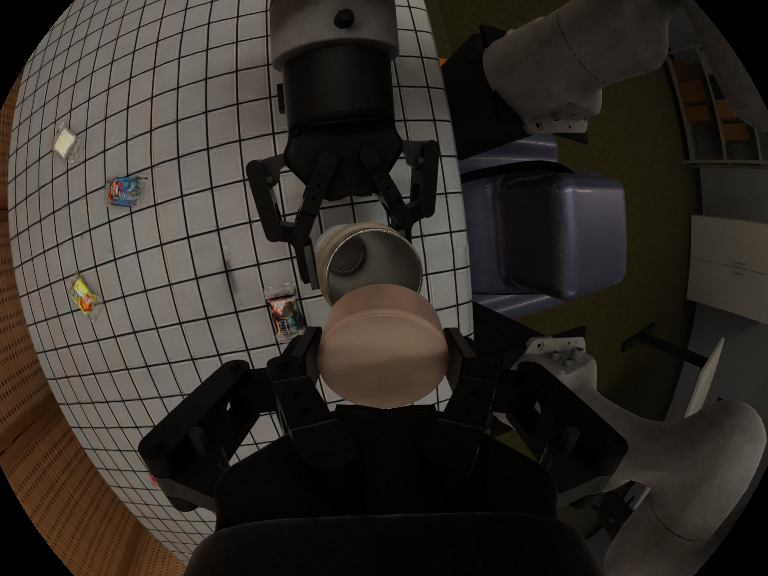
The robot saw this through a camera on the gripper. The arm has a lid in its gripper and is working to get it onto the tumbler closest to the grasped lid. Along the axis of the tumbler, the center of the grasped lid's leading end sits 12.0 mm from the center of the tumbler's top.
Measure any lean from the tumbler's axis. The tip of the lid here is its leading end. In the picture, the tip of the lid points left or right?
right

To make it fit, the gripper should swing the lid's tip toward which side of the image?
Left

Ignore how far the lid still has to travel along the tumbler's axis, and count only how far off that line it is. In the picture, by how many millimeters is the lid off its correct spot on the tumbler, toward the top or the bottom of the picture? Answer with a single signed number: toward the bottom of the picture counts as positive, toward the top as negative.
+29.3 mm

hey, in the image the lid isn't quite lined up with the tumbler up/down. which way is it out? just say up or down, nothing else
down

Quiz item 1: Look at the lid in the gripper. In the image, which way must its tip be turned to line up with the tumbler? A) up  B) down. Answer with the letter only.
B

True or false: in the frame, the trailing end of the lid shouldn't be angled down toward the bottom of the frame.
True
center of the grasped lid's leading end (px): (382, 335)
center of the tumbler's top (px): (376, 278)
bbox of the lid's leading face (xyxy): [324, 283, 440, 377]
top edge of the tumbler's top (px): (375, 227)
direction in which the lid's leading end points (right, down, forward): [-0.01, -0.47, 0.89]
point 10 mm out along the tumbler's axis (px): (380, 281)
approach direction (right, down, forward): [-0.25, -0.20, 0.95]
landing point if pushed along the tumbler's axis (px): (377, 328)
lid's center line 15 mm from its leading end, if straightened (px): (390, 346)
